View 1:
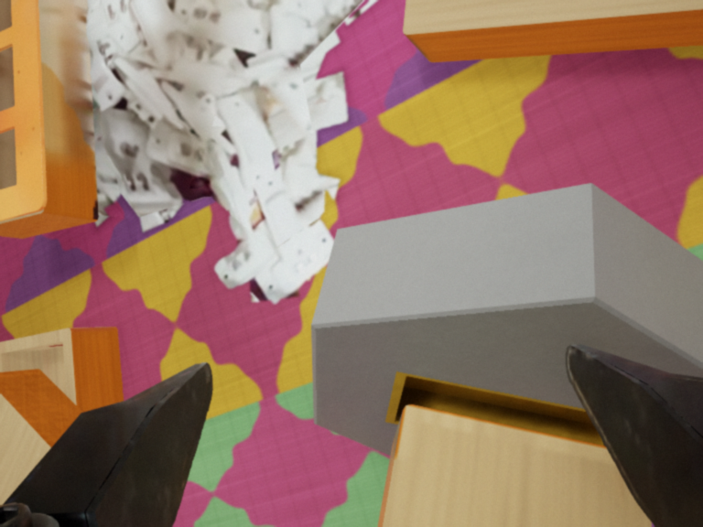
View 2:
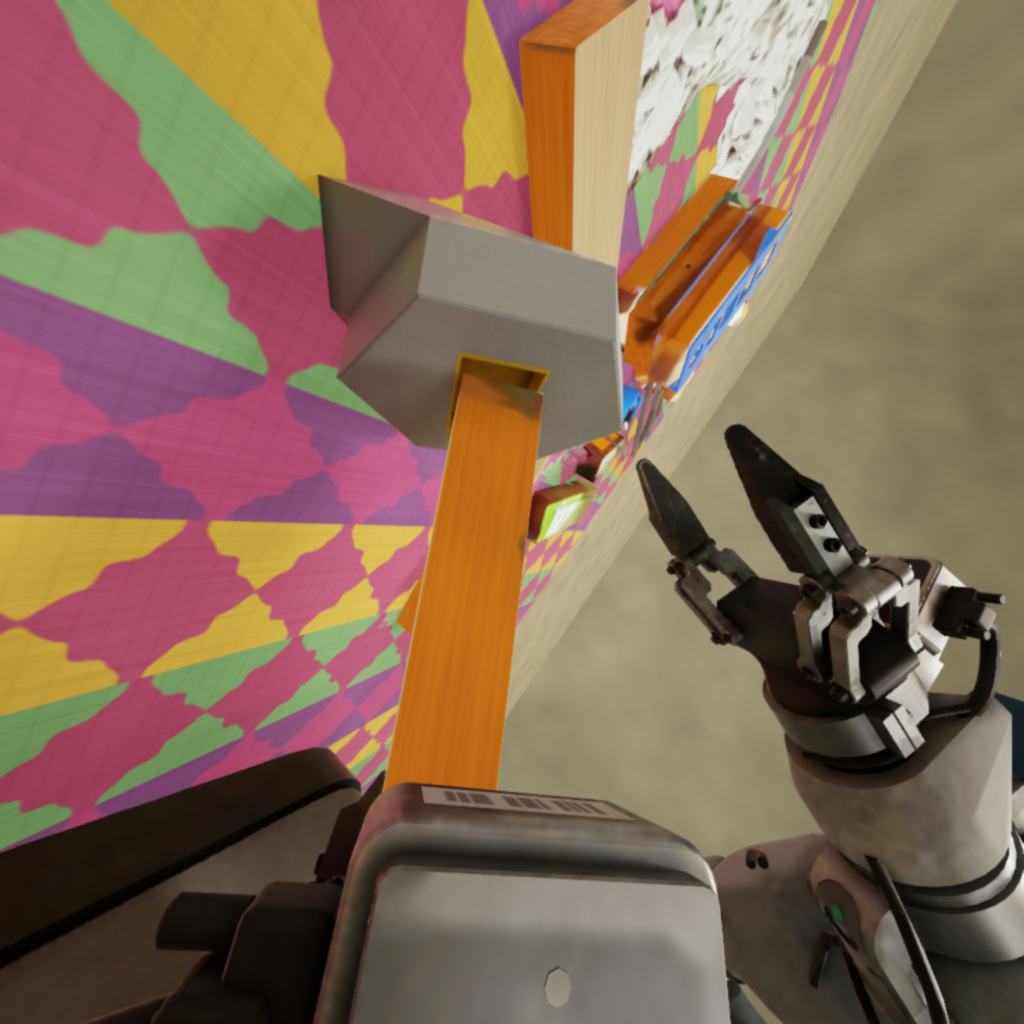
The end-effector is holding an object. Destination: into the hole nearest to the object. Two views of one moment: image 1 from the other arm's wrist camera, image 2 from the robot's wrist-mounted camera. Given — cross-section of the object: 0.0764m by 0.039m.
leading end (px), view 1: [509, 445]
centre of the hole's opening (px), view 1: [511, 423]
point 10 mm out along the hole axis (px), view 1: [509, 451]
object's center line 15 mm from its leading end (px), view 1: [505, 490]
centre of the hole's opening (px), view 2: [490, 406]
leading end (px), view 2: [490, 420]
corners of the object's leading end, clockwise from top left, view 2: [463, 370], [544, 391], [508, 454], [449, 441]
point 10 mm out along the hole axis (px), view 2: [488, 422]
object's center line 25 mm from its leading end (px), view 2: [483, 460]
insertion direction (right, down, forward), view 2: [0.07, -0.96, 0.28]
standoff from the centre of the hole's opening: 8.3 mm
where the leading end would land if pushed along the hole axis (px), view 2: [491, 406]
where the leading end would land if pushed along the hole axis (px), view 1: [510, 422]
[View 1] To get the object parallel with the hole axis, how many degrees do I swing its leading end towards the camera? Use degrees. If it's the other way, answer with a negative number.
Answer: -3
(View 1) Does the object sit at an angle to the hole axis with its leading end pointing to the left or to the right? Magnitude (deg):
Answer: 1° right
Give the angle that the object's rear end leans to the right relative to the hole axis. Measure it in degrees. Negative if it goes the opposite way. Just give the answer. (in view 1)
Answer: -1
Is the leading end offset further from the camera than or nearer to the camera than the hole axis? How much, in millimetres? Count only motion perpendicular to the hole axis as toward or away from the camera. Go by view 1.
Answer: 0.7 mm nearer
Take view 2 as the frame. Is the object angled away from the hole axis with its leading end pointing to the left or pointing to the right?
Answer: right
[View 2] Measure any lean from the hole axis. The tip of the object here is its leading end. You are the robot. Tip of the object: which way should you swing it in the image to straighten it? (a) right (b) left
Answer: b
